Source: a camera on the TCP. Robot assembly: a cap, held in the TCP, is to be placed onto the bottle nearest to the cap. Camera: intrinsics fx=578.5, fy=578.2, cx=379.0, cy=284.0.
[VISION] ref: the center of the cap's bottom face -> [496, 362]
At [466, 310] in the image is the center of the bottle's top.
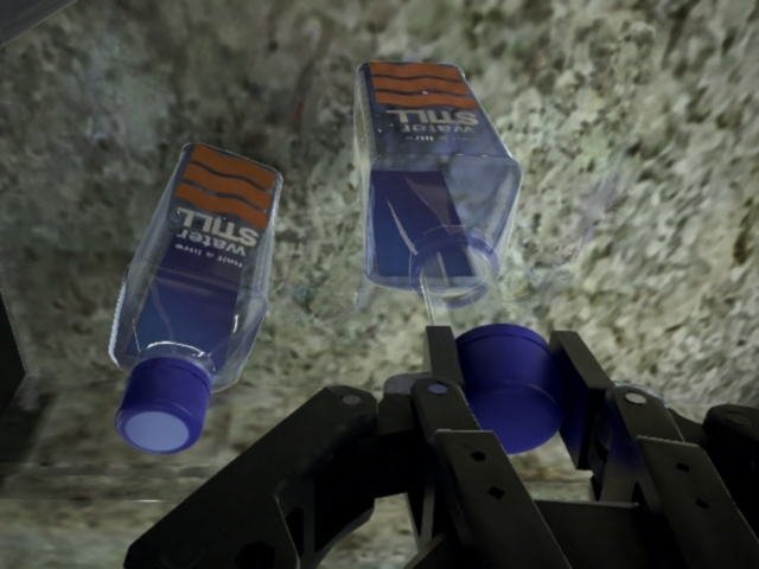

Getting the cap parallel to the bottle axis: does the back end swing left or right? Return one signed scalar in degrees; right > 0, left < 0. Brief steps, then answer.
Leading end at [496, 362]
20 mm back along its center line: [505, 418]
If it were straight, that would be at [514, 416]
The difference has a component of 9.6 px left
At about 3.79 px/mm, that's 9.6 / 3.79 = 2.5 mm
Its back end leans asin(2.5 / 20) = 7° that way, so its leading end points right
So: 7
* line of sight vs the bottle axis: 42°
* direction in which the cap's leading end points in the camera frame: [0.05, -0.63, 0.77]
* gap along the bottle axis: 25.1 mm
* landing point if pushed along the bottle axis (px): [478, 308]
